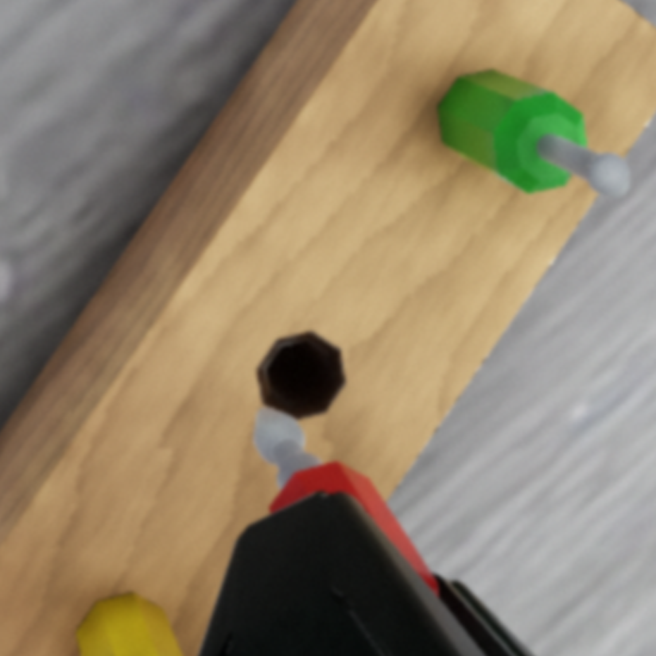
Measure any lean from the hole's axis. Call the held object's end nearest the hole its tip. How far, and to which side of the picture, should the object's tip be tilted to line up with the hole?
3° to the right
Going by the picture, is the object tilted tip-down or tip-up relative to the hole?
tip-up
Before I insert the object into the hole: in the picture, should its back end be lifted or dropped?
Lifted
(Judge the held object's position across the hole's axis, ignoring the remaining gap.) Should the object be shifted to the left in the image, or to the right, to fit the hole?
It should be shifted to the right.
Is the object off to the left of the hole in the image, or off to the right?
It's off to the left.
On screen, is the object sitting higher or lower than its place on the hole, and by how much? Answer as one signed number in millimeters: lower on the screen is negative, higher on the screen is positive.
+1.0 mm
